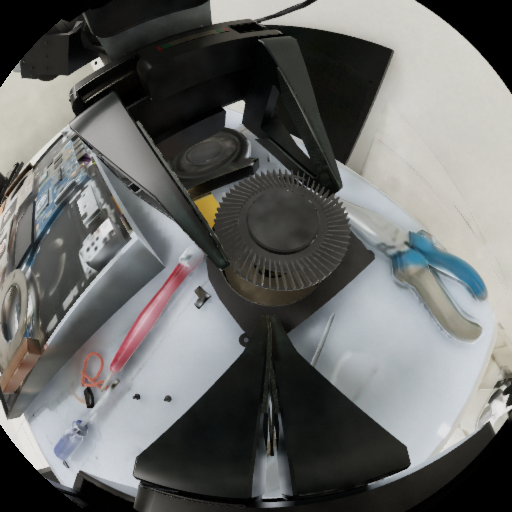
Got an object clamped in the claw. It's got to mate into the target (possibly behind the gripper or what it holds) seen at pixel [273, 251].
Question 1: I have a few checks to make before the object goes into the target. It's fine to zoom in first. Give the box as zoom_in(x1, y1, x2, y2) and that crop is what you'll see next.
zoom_in(170, 110, 410, 350)
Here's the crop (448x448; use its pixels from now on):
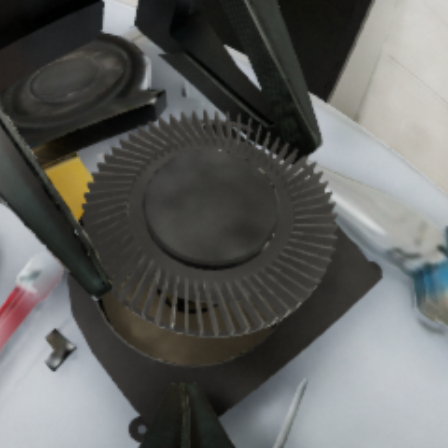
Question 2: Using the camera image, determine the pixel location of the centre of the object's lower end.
(210, 212)
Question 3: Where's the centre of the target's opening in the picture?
(193, 263)
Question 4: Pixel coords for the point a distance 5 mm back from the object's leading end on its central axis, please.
(211, 201)
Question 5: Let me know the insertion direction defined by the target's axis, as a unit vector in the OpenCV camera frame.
[0.06, 0.41, 0.91]
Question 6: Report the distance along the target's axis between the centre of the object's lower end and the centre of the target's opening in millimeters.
28.4 mm
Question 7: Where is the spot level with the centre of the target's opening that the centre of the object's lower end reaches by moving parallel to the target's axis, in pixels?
(205, 265)
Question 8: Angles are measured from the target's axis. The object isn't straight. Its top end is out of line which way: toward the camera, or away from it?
toward
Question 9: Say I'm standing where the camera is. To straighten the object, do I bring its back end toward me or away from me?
Away
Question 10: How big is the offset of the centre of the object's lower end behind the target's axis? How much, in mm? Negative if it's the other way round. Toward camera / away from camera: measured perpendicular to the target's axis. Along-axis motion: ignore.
-0.1
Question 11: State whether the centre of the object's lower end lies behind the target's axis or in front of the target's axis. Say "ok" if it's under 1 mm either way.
ok
